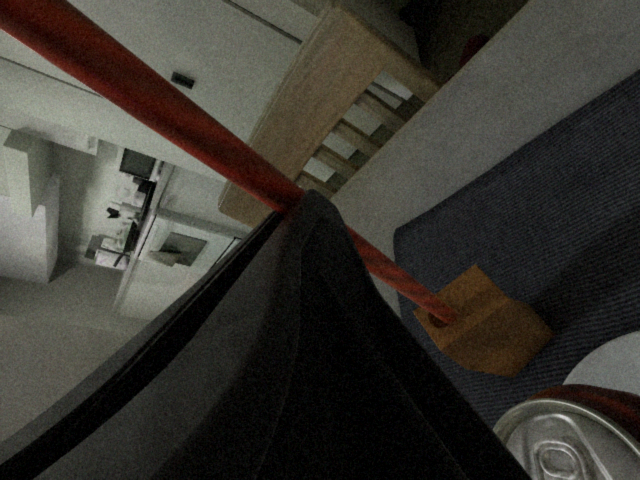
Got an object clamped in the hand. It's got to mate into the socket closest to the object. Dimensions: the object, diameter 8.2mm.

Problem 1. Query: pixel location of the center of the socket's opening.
[440, 315]
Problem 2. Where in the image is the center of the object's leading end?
[449, 316]
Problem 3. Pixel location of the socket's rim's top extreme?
[438, 304]
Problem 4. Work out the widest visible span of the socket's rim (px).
25
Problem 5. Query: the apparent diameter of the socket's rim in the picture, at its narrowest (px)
24
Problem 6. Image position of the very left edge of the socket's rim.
[428, 318]
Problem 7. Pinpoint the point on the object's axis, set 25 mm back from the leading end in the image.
[436, 306]
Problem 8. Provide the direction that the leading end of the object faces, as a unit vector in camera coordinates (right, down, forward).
[0.53, 0.35, 0.78]
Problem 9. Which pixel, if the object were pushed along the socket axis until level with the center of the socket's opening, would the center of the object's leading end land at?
[450, 317]
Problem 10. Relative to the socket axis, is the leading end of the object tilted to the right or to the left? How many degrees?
1 deg left
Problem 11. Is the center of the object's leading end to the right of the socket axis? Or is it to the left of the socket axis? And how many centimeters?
0.55 cm right
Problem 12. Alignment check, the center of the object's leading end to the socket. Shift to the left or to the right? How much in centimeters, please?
0.55 cm left
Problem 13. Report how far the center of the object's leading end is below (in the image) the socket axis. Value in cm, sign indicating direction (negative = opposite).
0.21
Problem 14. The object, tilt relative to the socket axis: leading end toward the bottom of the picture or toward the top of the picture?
Up
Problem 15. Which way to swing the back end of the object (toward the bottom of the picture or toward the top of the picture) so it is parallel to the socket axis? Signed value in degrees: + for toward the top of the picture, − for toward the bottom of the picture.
6
